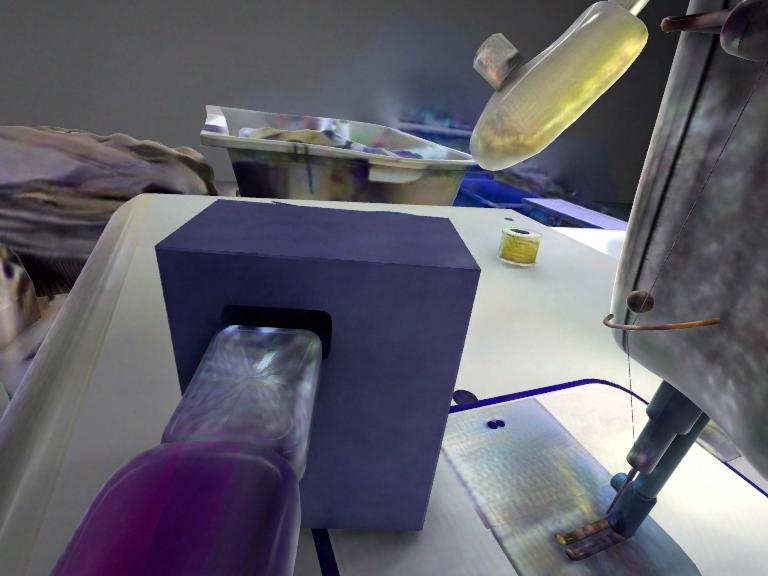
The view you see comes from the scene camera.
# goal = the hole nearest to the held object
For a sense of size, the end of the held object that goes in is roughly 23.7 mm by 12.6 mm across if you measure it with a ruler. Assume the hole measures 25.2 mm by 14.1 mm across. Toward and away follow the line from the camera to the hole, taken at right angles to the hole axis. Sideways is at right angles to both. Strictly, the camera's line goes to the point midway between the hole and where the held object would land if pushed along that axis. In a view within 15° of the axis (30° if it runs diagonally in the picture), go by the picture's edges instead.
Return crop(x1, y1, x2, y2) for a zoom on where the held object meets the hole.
crop(60, 156, 480, 576)
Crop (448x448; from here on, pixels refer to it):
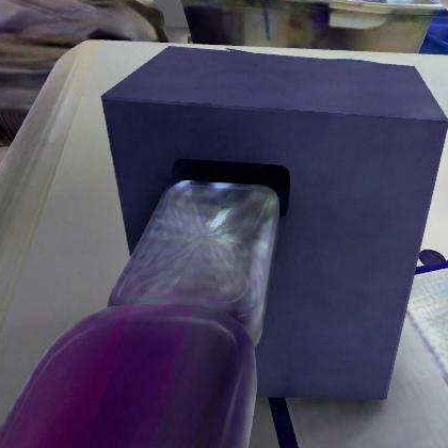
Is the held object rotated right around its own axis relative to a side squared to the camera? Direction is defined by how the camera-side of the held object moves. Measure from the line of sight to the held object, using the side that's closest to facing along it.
no
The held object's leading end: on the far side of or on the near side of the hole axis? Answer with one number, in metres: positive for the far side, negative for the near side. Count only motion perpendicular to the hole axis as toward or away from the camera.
0.0018
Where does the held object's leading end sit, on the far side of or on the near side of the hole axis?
far side
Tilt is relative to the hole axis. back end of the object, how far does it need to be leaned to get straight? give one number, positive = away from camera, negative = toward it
-7°
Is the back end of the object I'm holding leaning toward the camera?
No.
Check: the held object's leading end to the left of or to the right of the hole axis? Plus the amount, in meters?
0.0002 m left
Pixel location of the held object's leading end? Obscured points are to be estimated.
(227, 199)
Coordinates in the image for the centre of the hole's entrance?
(231, 189)
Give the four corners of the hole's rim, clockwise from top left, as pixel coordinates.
(170, 158), (290, 165), (288, 218), (176, 212)
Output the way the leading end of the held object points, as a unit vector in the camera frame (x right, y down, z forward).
[-0.02, -0.56, 0.83]
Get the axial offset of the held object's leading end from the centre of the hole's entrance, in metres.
0.0015
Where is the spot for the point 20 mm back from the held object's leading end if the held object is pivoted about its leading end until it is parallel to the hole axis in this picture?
(202, 265)
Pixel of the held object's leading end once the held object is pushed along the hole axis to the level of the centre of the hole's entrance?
(228, 195)
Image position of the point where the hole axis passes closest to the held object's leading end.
(230, 193)
